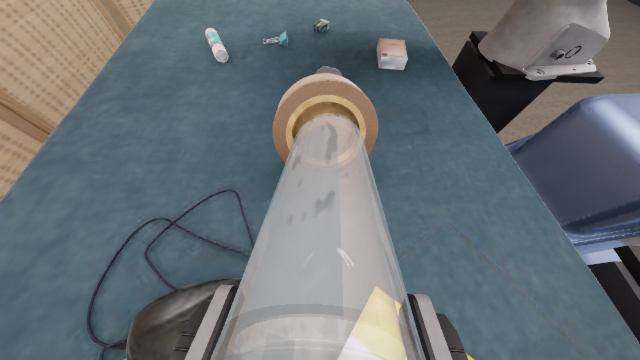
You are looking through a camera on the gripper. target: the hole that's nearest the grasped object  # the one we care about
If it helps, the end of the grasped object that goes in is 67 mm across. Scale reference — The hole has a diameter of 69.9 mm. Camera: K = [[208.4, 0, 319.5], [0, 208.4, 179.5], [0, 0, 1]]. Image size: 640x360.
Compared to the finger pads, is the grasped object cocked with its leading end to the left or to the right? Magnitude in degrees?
0 degrees
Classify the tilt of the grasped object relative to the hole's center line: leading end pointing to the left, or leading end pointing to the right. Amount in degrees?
right, 7 degrees
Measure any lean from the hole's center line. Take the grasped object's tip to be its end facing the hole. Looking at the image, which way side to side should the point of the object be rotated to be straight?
Left
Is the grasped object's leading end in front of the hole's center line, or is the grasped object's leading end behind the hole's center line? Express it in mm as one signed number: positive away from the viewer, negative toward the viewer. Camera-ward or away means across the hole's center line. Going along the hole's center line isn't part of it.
+5
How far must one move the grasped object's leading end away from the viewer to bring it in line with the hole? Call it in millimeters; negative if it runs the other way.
-5
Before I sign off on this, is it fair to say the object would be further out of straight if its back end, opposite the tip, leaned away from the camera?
No
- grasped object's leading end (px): (328,146)
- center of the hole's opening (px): (326,136)
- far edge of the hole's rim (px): (332,164)
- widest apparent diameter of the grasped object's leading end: 67 px
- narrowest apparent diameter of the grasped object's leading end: 61 px
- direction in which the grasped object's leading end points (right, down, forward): [0.05, -0.57, 0.82]
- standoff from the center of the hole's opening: 13 mm
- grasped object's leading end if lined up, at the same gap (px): (327,142)
